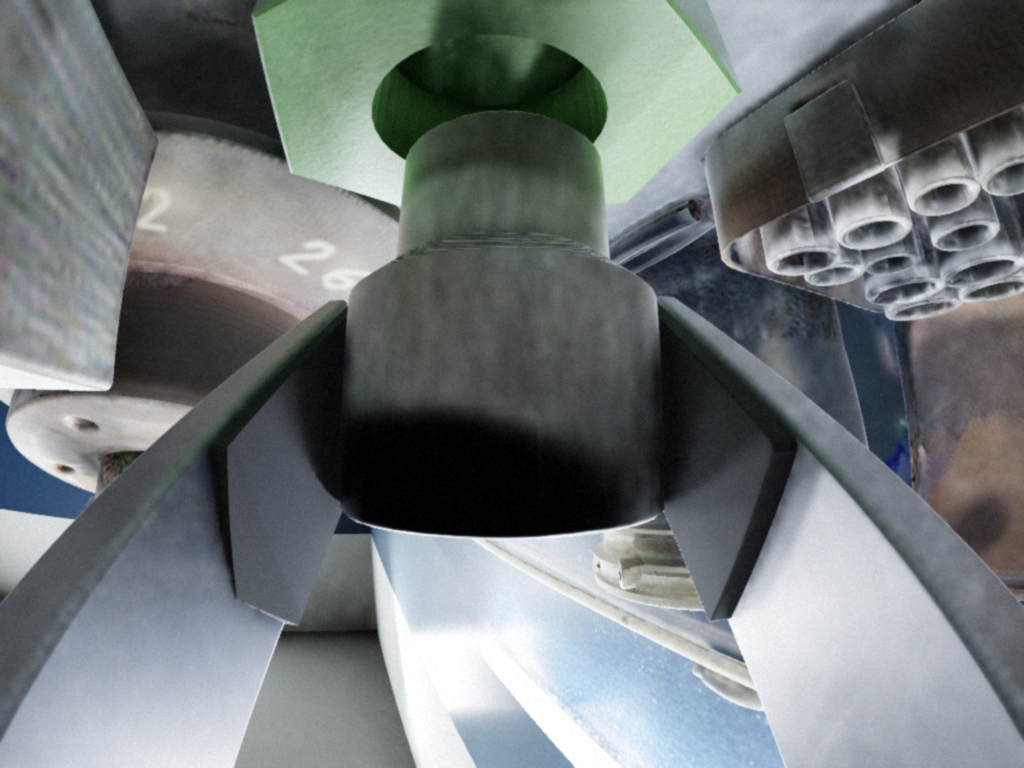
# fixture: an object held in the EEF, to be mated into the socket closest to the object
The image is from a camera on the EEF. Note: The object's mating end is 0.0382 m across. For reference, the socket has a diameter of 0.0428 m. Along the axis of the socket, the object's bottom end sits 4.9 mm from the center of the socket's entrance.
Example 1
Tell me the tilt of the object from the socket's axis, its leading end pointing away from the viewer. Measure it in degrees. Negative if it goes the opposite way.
0

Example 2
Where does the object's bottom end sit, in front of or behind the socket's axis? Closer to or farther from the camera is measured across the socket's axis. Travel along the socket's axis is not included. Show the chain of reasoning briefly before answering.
Leading end at x=503, y=169, socket at x=489, y=119
Gap along the axis ≈ 4.9 mm
Pushed straight in, it lands at x=503, y=149
Its miss has a component of 29.9 px away from the viewer
Scale that way ≈ 3.03 px/mm
Offset = 29.9 / 3.03 = 9.9 mm
=> Behind

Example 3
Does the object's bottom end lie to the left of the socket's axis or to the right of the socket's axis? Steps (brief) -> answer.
Leading end at x=503, y=169, socket at x=489, y=119
Gap along the axis ≈ 4.9 mm
Pushed straight in, it lands at x=503, y=149
Its miss has a component of 13.3 px to the right
Scale that way ≈ 5.24 px/mm
Offset = 13.3 / 5.24 = 2.5 mm
=> Right

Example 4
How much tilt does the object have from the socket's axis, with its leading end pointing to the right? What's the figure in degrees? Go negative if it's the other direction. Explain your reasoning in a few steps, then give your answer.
Leading end at x=503, y=169
50 mm back along its center line: x=502, y=428
If it were straight, that would be at x=508, y=428
The difference has a component of 5.7 px to the left
At about 5.92 px/mm, that's 5.7 / 5.92 = 1.0 mm
Its rear end leans asin(1.0 / 50) = 1° that way, so its leading end points to the right
=> 1
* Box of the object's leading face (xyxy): [405, 107, 600, 214]
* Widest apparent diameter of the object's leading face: 195 px
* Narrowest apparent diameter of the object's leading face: 107 px
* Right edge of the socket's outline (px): x=605, y=122
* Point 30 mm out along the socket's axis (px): x=490, y=267
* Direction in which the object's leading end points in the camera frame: [0.00, -0.99, 0.14]
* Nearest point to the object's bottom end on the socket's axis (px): x=489, y=140
